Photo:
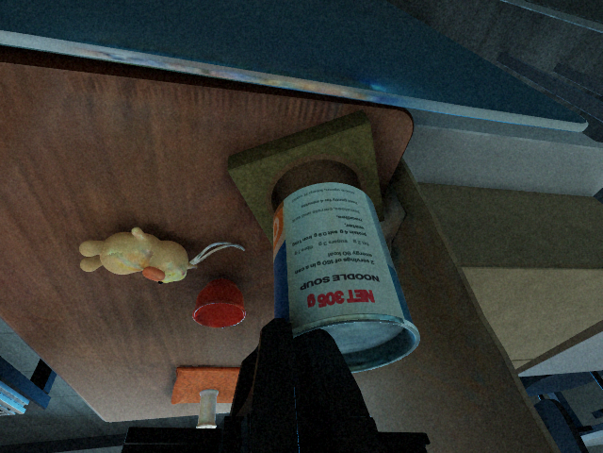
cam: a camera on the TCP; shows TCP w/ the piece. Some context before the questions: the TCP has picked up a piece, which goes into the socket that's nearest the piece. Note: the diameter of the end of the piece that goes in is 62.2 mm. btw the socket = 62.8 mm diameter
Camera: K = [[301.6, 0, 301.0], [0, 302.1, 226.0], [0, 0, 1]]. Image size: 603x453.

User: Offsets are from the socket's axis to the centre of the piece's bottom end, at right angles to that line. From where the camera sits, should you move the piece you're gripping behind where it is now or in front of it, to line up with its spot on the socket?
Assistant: Behind
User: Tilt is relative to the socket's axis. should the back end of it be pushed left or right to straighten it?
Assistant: right
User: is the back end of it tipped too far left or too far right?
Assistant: left
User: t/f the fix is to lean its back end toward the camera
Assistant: true
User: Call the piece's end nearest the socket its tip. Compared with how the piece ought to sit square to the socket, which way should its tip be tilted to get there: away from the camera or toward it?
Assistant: Away from the camera
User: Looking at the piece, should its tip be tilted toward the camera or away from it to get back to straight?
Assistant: away
